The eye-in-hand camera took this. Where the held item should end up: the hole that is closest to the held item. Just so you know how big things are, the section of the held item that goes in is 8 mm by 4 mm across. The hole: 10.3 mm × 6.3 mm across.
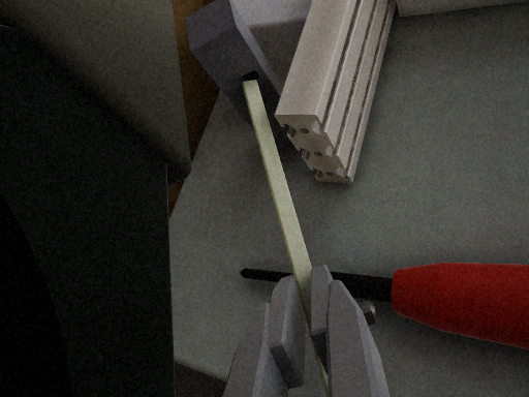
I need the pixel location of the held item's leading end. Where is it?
(249, 82)

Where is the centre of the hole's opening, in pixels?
(249, 78)

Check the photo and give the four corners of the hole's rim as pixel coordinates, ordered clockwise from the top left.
(238, 78), (255, 69), (260, 77), (243, 86)

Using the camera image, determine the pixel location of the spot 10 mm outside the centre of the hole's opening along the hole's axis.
(252, 90)

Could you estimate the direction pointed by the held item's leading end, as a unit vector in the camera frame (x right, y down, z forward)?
[-0.23, -0.87, 0.44]

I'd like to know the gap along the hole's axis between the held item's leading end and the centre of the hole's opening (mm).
2 mm

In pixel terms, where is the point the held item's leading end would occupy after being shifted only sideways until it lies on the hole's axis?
(250, 80)

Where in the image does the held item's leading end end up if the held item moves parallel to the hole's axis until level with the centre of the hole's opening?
(248, 79)

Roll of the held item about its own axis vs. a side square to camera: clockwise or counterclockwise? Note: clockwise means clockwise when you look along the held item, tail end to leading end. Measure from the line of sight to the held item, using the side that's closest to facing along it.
clockwise

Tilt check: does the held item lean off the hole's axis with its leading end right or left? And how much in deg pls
left, 1°

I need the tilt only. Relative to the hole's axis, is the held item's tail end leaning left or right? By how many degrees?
right, 1°

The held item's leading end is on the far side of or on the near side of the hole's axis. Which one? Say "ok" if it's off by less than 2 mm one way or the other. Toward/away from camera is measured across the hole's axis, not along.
ok

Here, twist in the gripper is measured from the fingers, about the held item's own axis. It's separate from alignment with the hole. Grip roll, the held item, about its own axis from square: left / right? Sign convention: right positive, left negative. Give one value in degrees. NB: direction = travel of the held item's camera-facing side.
+24

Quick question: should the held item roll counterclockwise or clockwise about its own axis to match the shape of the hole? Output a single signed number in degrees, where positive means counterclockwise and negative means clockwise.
+27

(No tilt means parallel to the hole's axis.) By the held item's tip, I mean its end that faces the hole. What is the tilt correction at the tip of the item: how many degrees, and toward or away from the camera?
6° away from the camera

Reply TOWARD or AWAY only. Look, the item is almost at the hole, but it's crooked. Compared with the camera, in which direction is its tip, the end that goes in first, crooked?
TOWARD

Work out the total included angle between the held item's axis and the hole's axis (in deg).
6°
